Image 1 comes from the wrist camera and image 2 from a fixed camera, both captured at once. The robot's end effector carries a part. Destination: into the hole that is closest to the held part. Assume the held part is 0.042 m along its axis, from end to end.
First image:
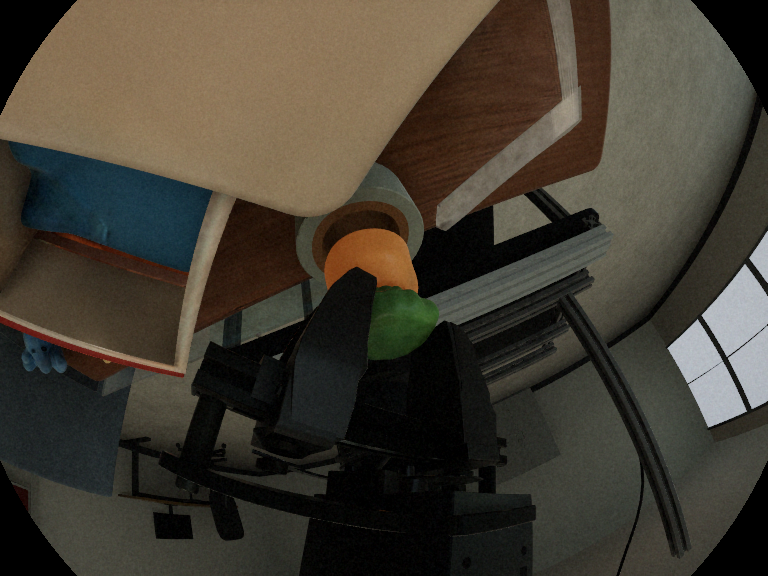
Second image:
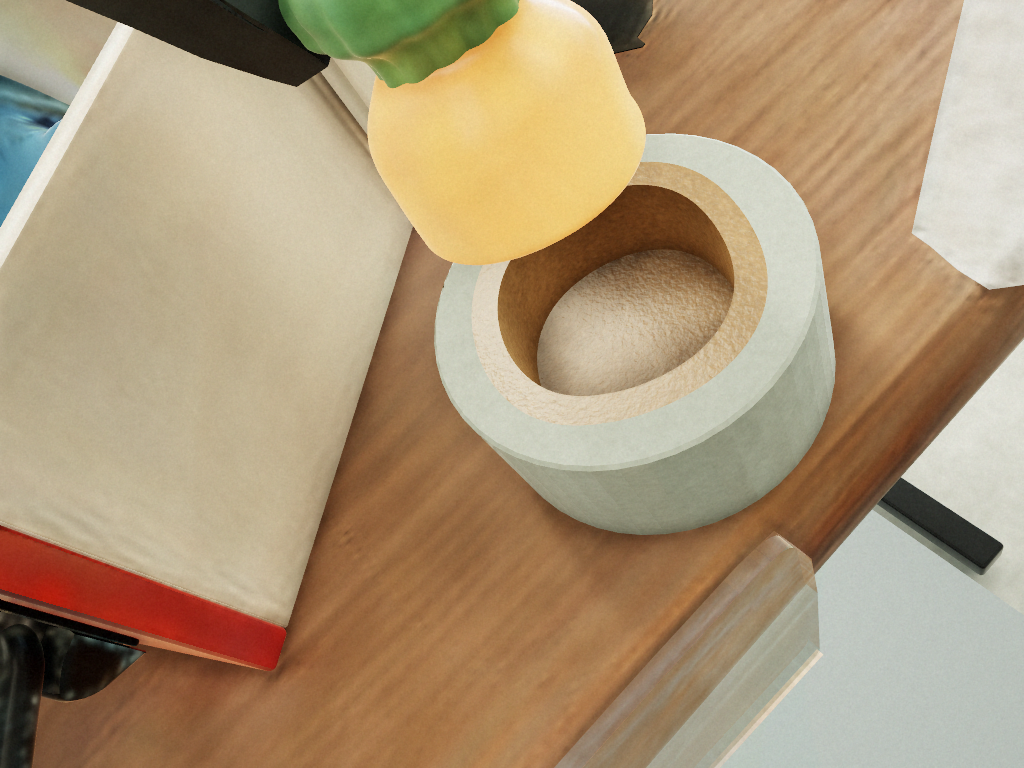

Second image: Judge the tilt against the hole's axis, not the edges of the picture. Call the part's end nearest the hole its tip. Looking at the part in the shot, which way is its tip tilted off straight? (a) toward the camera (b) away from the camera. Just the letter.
a
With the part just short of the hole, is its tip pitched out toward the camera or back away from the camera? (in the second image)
Out toward the camera
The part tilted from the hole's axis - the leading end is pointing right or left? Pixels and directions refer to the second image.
right
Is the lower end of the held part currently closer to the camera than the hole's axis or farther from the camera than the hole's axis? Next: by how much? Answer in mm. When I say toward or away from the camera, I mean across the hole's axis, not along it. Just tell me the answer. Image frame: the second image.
farther, 7.5 mm
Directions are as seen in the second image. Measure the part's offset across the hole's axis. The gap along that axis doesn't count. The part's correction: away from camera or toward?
Toward the camera.
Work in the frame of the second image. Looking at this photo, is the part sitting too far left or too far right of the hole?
It's sitting too far left.
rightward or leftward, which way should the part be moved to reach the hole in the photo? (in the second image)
rightward
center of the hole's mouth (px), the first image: (362, 244)
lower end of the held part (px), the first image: (368, 267)
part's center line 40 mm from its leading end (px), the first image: (391, 335)
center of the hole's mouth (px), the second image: (609, 284)
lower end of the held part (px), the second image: (530, 171)
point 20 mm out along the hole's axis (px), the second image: (571, 210)
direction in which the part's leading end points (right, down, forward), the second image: [0.45, 0.56, 0.69]
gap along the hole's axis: 23.9 mm
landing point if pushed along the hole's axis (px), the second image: (580, 262)
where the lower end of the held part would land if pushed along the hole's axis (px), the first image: (357, 233)
